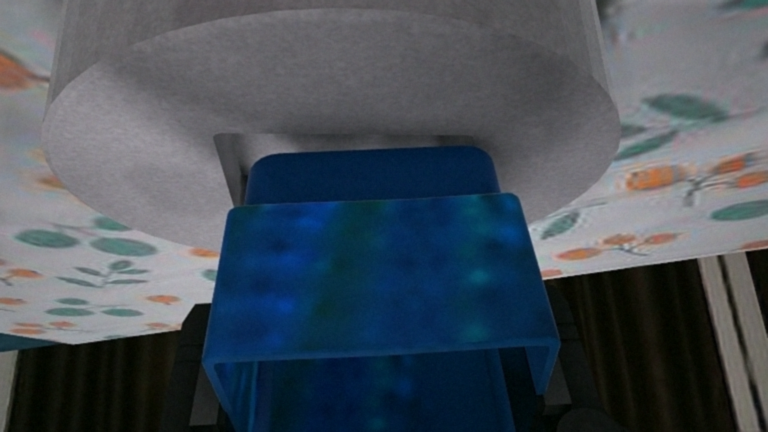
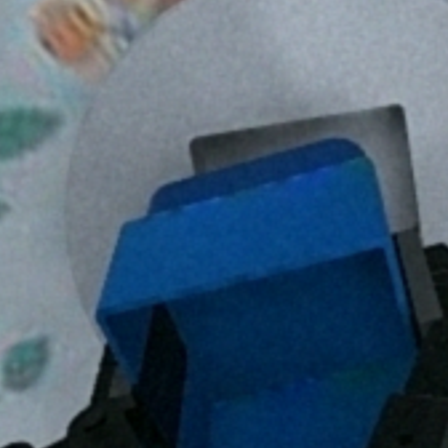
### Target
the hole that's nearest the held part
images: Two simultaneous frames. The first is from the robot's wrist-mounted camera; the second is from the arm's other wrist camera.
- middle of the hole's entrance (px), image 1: (341, 187)
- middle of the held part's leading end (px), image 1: (374, 233)
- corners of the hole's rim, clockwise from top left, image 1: (210, 132), (478, 135), (430, 224), (239, 225)
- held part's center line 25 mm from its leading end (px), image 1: (378, 312)
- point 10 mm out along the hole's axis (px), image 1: (342, 221)
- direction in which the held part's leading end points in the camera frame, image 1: [-0.05, -0.73, 0.68]
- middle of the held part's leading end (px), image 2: (280, 254)
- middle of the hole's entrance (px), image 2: (311, 228)
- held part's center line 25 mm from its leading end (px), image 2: (281, 309)
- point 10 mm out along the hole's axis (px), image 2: (309, 234)
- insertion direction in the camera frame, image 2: [0.09, -0.18, 0.98]
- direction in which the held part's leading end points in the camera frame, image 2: [-0.02, -0.53, 0.85]
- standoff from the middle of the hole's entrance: 14.6 mm
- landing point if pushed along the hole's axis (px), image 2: (285, 244)
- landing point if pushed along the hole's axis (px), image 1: (372, 182)
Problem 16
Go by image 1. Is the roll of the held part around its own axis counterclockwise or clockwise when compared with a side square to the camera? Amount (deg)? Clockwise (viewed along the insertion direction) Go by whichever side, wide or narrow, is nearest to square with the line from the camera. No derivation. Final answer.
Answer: 0.5° clockwise
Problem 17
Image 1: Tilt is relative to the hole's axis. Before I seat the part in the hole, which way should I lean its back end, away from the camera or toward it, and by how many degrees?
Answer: Away from the camera, by 22.6 degrees.
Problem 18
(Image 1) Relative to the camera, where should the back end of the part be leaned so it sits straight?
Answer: Away from the camera
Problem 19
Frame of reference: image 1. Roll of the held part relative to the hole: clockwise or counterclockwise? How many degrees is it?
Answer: 6.2° counterclockwise
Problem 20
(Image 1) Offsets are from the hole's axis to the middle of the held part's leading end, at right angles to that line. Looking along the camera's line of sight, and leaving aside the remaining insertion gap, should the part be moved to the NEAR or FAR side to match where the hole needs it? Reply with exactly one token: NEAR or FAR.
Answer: FAR
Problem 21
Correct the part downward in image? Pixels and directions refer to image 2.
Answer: No
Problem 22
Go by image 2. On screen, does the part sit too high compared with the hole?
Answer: No
